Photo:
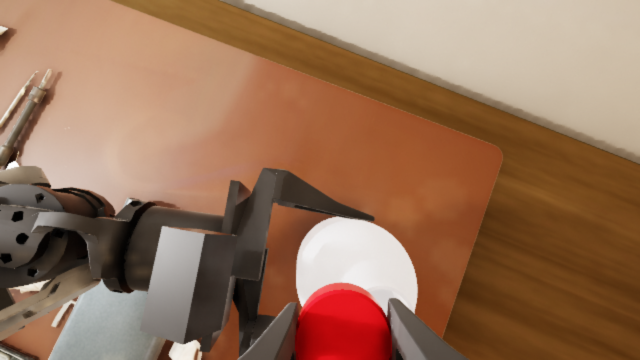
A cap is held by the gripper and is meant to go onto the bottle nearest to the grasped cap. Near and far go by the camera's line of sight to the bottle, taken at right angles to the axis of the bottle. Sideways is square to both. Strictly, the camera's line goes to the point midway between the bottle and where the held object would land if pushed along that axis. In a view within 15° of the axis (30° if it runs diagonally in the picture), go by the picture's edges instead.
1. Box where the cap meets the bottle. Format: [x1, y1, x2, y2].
[200, 120, 440, 360]
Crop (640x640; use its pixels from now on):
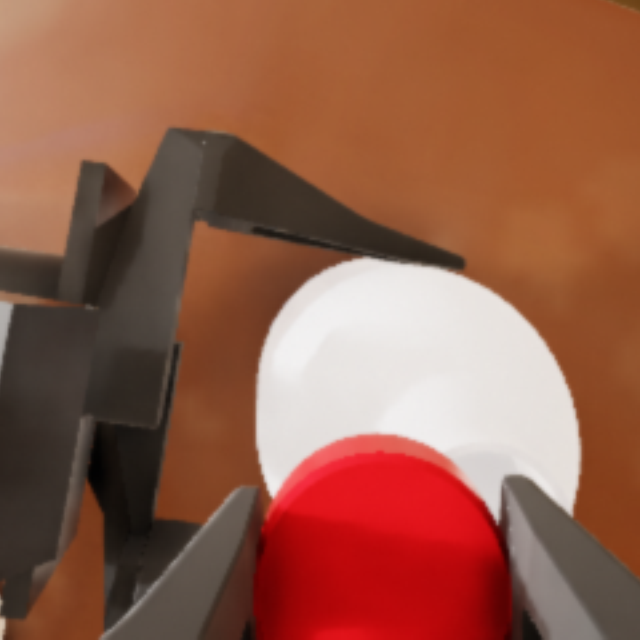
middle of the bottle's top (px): (486, 534)
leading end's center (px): (378, 556)
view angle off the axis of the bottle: 18°
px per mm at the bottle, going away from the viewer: 7.6
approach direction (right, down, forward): [-0.01, 0.14, 0.99]
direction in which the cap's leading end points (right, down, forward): [0.03, 0.17, 0.98]
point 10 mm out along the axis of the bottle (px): (502, 556)
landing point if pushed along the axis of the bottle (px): (375, 542)
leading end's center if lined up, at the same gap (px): (495, 547)
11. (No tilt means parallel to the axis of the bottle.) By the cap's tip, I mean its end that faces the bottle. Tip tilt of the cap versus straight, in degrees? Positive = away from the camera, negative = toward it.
+2°
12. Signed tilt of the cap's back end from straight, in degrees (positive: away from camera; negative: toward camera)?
-2°
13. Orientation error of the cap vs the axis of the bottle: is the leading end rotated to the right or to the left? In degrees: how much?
right, 2°
